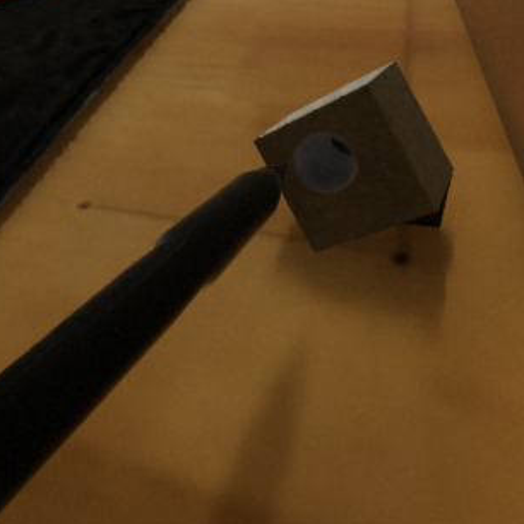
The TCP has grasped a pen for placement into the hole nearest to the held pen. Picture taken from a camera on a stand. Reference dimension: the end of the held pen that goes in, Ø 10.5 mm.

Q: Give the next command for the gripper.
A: Shift the pen 4.1 mm right and 3.9 mm toward the bottom of the picture. Then push it straight in.

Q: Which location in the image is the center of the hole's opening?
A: (324, 163)

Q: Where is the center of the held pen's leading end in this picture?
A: (283, 167)

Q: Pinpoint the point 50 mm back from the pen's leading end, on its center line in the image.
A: (176, 269)

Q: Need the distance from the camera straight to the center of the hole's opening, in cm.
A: 14.9 cm

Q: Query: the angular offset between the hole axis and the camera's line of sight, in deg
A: 23 degrees

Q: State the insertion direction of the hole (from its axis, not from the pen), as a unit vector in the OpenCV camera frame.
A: [0.53, -0.31, 0.79]

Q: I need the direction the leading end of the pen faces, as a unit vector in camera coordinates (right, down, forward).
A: [0.52, -0.32, 0.79]

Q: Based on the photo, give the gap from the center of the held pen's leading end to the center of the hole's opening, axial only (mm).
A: 18.2 mm

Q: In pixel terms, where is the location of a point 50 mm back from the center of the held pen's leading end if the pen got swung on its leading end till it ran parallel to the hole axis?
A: (172, 265)

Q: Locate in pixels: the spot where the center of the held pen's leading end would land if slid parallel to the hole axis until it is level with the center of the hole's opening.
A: (308, 144)
